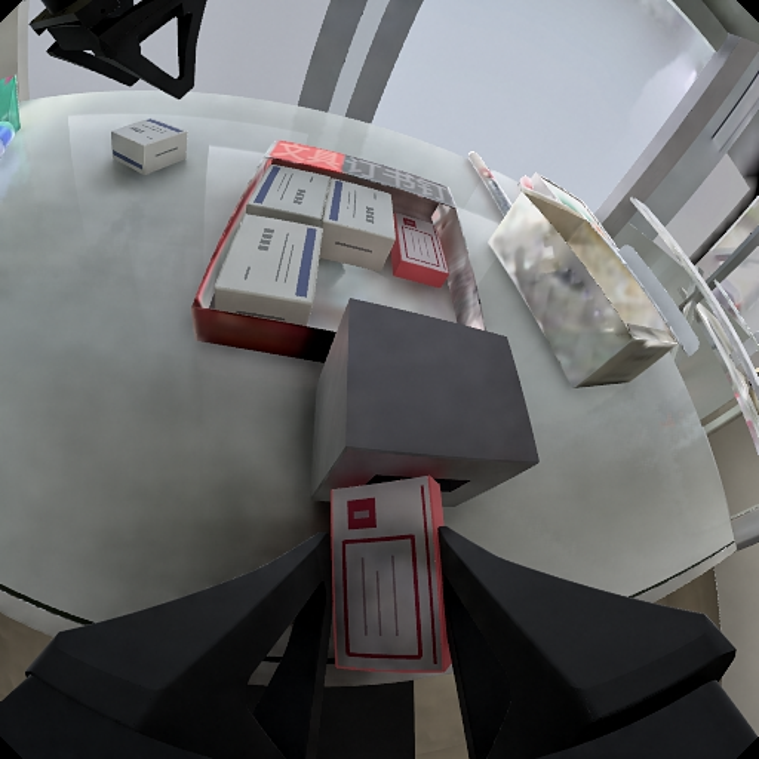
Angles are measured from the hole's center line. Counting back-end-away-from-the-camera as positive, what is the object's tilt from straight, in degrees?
2.4 degrees

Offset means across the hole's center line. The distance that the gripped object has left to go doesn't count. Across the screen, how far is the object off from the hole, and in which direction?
9.6 mm to the left

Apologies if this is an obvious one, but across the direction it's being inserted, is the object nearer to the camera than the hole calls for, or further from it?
nearer

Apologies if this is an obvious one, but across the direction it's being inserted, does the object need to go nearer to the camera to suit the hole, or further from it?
further

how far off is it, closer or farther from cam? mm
closer, 4.1 mm
